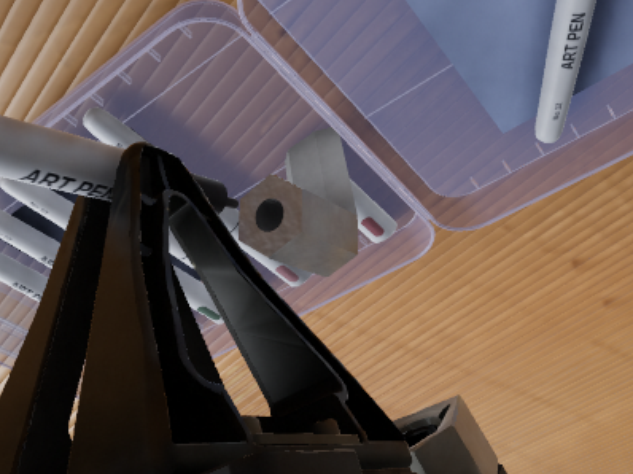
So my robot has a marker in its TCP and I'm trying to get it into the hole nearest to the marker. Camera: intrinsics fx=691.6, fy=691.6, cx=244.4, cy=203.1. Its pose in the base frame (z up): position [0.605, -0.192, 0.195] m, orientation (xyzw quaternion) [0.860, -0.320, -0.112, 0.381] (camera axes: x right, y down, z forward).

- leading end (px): [236, 204]
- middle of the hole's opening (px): [269, 215]
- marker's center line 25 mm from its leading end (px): [169, 188]
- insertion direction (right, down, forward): [0.58, 0.24, 0.77]
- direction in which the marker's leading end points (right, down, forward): [0.61, 0.15, 0.78]
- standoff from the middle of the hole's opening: 30.7 mm
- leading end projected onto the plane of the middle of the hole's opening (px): [299, 229]
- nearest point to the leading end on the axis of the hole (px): [205, 188]
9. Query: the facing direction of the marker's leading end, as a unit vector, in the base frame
[0.06, -0.92, -0.39]
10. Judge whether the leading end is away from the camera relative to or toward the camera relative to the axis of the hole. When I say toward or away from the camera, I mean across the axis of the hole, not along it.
toward
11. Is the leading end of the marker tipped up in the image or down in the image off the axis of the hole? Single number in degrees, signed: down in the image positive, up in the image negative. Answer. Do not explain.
-6
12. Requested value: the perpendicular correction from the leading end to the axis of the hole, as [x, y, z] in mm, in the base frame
[-7.9, 3.0, -8.8]
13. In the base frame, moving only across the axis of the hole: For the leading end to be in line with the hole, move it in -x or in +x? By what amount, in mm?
7.9 mm -x
